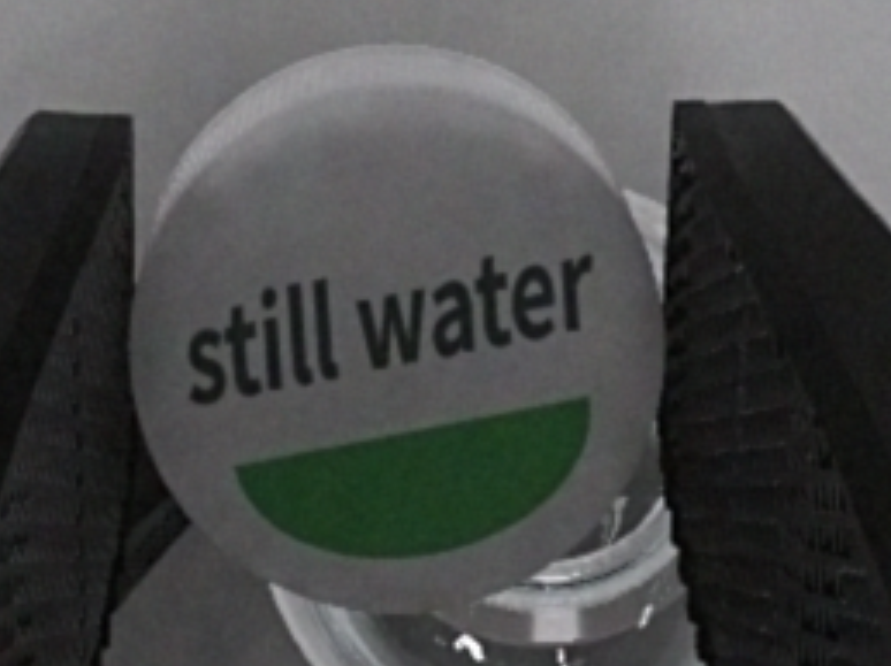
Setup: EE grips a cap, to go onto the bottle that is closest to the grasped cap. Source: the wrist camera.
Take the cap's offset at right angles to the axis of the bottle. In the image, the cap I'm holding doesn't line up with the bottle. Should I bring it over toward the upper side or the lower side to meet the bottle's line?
lower
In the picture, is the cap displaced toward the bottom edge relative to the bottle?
No
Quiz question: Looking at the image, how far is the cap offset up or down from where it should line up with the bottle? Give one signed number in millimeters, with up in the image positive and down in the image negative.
+4.5 mm
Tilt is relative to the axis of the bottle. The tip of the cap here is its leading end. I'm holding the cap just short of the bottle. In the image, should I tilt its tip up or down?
Down
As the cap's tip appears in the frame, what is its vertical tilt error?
Tip tilted up
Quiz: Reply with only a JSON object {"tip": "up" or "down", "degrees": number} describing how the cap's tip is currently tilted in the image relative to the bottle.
{"tip": "up", "degrees": 26}
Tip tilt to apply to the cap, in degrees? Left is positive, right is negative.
-5°
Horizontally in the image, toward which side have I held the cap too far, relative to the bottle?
The left.
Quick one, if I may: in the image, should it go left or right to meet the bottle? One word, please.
right
